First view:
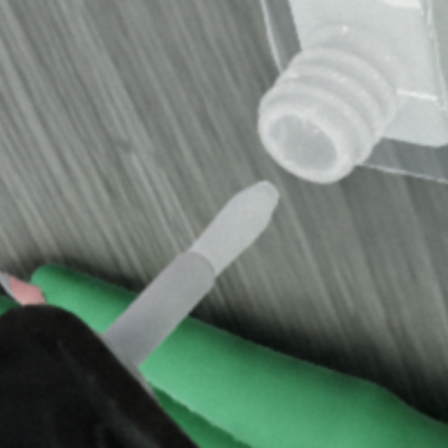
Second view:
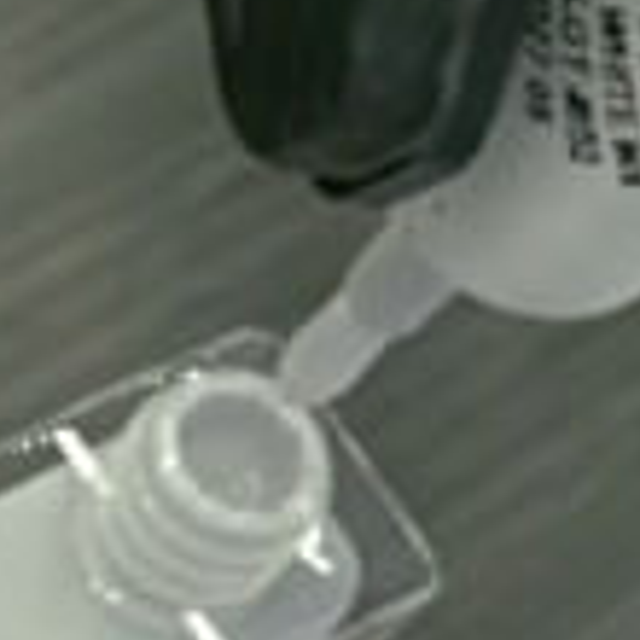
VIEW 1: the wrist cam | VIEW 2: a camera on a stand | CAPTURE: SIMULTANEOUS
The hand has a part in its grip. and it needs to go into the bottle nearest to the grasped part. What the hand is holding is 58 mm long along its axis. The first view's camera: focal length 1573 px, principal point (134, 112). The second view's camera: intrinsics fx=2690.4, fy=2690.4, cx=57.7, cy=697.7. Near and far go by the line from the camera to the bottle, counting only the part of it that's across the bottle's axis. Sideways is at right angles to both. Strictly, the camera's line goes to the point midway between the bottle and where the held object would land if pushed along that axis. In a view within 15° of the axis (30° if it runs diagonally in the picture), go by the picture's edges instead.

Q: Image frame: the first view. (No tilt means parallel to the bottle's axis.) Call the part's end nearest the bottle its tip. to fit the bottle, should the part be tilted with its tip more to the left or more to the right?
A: left
